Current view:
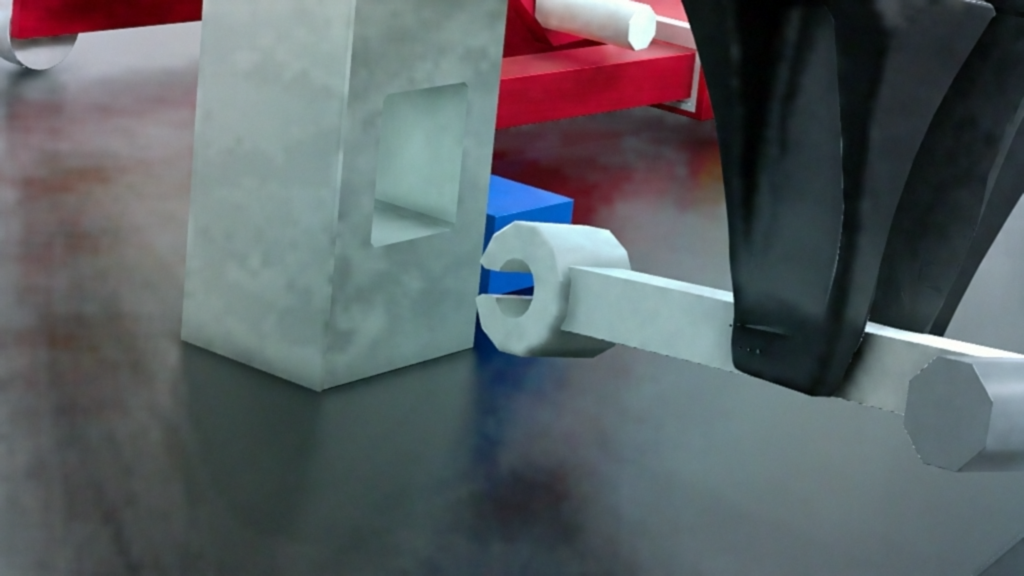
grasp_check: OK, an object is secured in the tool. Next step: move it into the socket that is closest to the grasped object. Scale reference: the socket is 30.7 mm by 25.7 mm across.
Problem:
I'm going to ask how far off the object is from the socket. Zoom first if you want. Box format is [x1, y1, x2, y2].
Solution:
[260, 0, 830, 570]
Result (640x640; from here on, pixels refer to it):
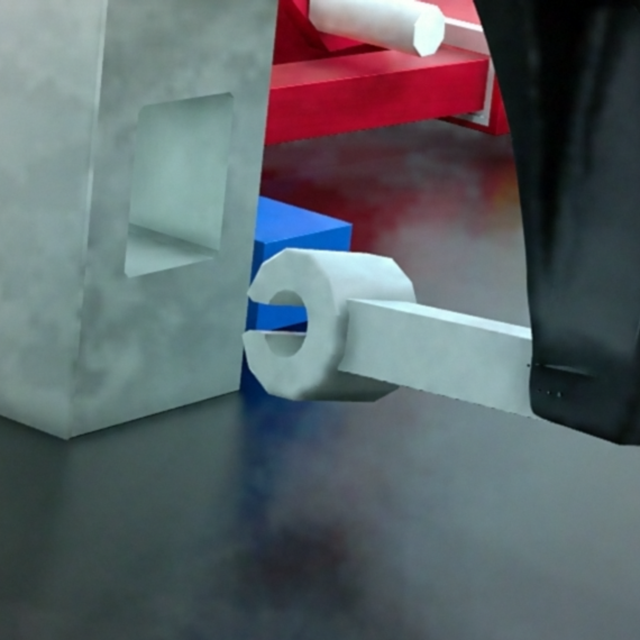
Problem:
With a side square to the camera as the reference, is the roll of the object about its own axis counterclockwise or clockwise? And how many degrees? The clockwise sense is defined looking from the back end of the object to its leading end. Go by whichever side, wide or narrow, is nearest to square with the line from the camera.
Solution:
7.8° counterclockwise
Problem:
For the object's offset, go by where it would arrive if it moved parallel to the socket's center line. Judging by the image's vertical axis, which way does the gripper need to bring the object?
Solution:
Up
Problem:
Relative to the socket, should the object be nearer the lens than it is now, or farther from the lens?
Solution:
Nearer
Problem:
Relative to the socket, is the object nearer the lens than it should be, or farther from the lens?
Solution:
Farther
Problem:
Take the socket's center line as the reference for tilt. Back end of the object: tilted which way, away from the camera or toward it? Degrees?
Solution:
Toward the camera, 14.3°
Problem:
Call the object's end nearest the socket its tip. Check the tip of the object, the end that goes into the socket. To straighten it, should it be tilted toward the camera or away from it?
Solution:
Toward the camera
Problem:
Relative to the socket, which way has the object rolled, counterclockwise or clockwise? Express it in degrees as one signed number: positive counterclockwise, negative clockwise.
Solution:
-9.0
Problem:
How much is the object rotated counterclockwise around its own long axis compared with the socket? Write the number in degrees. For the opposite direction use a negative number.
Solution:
-9.0
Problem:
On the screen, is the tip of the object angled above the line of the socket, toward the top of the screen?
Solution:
No
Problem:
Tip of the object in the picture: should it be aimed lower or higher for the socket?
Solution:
higher
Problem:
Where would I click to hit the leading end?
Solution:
(285, 315)
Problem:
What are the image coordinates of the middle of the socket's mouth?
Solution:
(179, 183)
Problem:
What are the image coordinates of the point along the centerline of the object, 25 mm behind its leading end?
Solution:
(380, 337)
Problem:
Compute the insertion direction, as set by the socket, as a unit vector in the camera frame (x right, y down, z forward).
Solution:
[-0.78, -0.25, 0.58]
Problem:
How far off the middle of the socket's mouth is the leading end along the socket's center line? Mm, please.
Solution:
22.5 mm
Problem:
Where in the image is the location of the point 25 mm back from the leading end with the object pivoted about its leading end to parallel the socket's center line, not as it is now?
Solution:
(400, 352)
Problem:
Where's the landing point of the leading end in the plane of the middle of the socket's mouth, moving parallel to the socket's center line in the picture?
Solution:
(188, 283)
